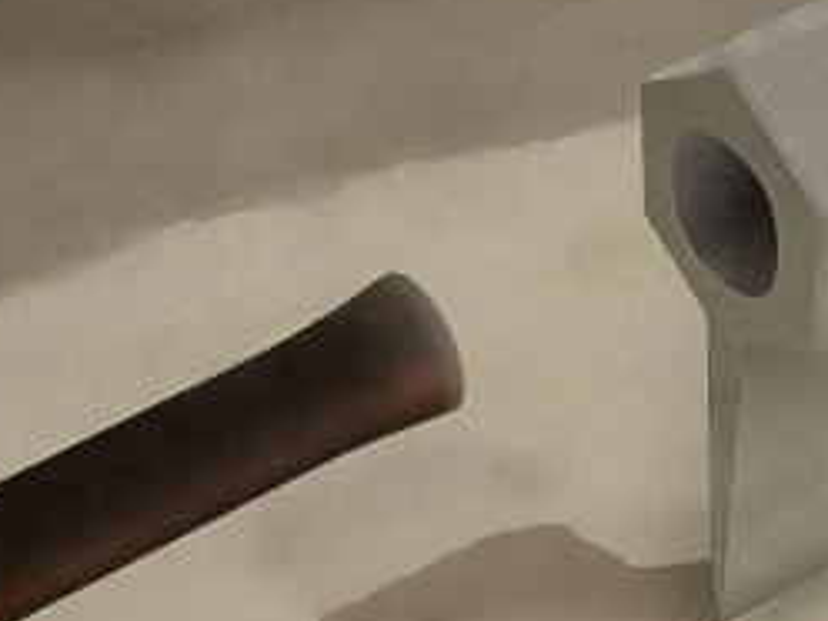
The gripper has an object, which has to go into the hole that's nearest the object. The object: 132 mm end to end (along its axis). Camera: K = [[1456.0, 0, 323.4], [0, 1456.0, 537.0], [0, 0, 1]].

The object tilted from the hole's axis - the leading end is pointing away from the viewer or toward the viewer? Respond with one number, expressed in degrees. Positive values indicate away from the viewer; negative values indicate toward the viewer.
0
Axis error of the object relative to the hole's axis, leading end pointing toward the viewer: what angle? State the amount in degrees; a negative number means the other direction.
0
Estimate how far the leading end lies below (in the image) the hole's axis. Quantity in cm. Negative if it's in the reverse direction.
-0.1
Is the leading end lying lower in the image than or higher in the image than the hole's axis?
Higher
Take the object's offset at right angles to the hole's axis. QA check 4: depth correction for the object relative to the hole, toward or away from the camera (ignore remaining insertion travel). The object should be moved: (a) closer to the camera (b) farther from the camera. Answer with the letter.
a
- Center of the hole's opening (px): [723, 214]
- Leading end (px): [437, 334]
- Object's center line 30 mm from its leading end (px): [89, 510]
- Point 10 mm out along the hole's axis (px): [616, 265]
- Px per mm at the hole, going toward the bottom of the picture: 12.6
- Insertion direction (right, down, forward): [0.88, -0.44, 0.16]
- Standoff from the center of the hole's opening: 2.5 cm
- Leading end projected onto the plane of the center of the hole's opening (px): [710, 204]
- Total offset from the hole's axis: 0.2 cm
